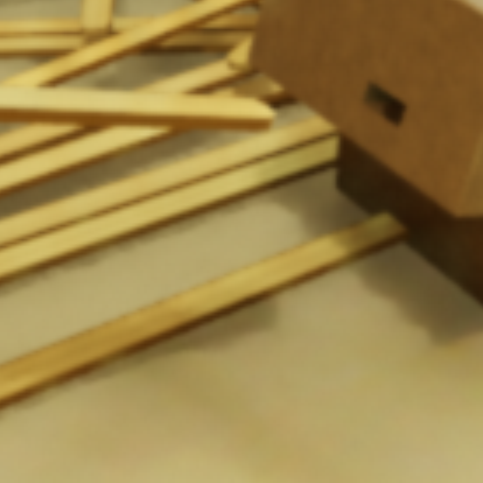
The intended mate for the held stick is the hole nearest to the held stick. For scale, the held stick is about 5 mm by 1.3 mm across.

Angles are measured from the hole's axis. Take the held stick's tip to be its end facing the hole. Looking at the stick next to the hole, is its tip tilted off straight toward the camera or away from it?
Its tip is tilted off toward the camera.
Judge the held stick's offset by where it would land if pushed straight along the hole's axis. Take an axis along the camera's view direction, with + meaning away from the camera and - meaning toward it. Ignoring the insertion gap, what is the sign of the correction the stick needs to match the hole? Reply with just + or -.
+
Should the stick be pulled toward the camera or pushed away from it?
pushed
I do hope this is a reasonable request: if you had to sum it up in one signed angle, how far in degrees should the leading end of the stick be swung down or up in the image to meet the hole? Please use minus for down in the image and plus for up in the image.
+2°
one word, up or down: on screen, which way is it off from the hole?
down
